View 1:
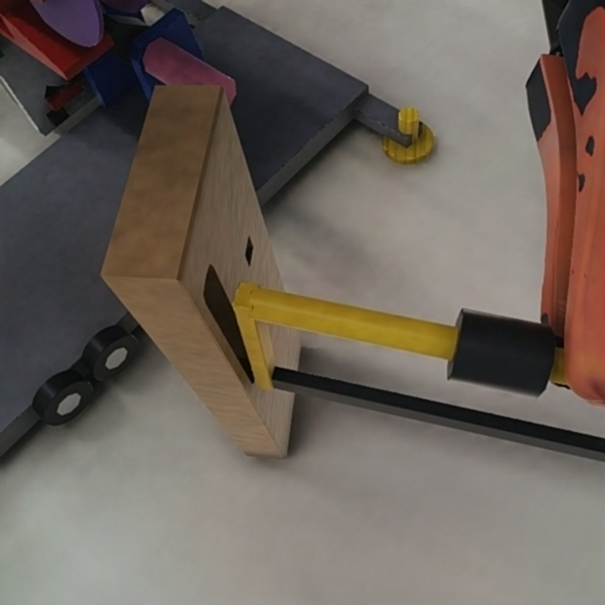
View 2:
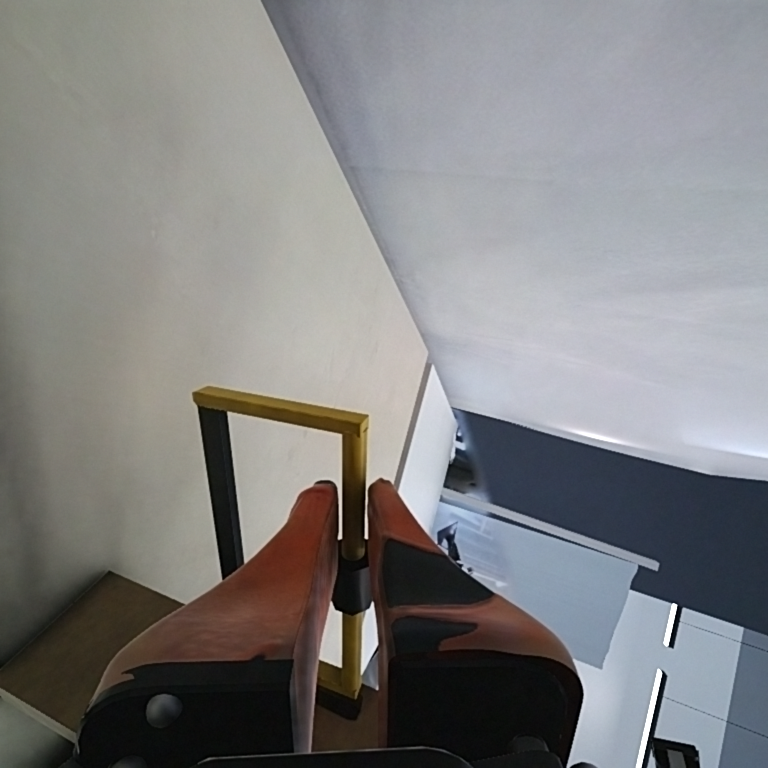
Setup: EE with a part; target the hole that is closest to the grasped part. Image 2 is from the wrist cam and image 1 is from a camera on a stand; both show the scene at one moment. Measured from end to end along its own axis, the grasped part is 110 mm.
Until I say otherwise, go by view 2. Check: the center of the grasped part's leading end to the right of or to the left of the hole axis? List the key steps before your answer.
Leading end at (292, 665), hole at (291, 676)
Gap along the axis ≈ 4.1 mm
Pushed straight in, it lands at (292, 670)
Its miss has a component of 1.7 px right
Scale that way ≈ 2.74 px/mm
Offset = 1.7 / 2.74 = 0.6 mm
So: Right
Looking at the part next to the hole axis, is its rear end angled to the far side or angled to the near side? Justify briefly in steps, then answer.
Leading end at (292, 665)
50 mm back along its center line: (285, 564)
If it were straight, that would be at (287, 583)
The difference has a component of 19.7 px to the far side
At about 2.7 px/mm, that's 19.7 / 2.7 = 7.3 mm
Its rear end leans asin(7.3 / 50) = 8° that way, so its leading end points to the near side
So: Far side
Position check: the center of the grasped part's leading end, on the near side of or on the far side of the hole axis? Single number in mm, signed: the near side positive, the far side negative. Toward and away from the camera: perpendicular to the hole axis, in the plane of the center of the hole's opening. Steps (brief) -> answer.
View 2: leading end at (292, 665), hole at (291, 676)
View 1: leading end at (249, 343), hole at (234, 333)
Let g be the gap along the axis, d the offset away from view 2's camera, and s the offset to the right in view 2
s ≈ 0.6 mm
In view 2 it looks 3.6 mm out along the axis: 0.42 g + 0.91 d = 3.6
In view 1 it looks 3.9 mm out along the axis: 0.97 g + 0.05 d - 0.25 s = 3.9
Solving: g = 4.1 mm, d = 2.1 mm
So: -2.1
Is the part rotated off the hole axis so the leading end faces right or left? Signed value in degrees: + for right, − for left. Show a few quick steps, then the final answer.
Leading end at (292, 665)
50 mm back along its center line: (285, 564)
If it were straight, that would be at (287, 583)
The difference has a component of 0.1 px left
At about 3.17 px/mm, that's 0.1 / 3.17 = 0.0 mm
Its rear end leans asin(0.0 / 50) = 0° that way
So: 0
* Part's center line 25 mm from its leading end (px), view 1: (349, 364)
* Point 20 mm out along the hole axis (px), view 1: (314, 338)
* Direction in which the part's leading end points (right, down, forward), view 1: [-0.97, -0.20, 0.13]
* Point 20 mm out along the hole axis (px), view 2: (289, 648)
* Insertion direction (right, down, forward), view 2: [-0.08, 0.87, 0.48]
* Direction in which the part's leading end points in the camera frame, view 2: [-0.04, 0.93, 0.35]
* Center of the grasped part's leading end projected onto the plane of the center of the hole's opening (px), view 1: (233, 341)
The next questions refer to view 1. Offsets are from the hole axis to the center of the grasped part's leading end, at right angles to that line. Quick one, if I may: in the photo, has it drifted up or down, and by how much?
Down, 2.2 mm
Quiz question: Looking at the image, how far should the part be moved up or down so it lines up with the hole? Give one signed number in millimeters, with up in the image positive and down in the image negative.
+2.2 mm
